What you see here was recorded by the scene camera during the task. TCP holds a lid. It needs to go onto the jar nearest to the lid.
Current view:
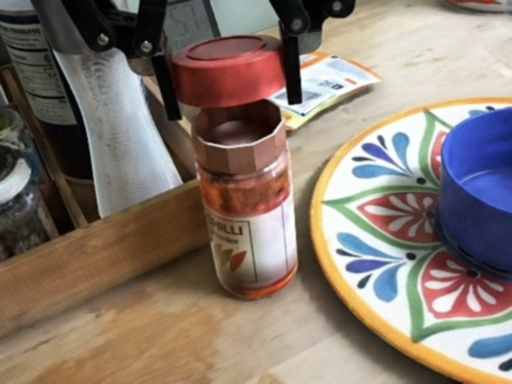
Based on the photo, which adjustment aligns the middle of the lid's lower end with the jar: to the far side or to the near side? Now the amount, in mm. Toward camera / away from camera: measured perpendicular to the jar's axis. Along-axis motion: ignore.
1 mm to the near side
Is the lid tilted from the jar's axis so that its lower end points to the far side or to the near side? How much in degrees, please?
12.3 deg to the near side
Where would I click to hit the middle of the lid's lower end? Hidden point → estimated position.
[231, 87]
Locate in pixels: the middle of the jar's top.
[237, 119]
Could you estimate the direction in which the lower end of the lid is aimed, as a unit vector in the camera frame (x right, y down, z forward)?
[0.13, 0.87, 0.47]
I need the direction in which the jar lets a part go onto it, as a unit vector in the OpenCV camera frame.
[0.11, 0.76, 0.65]
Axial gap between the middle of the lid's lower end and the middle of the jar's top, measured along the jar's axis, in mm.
19 mm
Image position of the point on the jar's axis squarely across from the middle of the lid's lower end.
[232, 88]
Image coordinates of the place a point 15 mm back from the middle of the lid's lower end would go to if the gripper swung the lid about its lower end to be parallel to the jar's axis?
[227, 60]
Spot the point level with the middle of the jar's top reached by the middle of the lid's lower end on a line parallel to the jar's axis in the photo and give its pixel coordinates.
[236, 118]
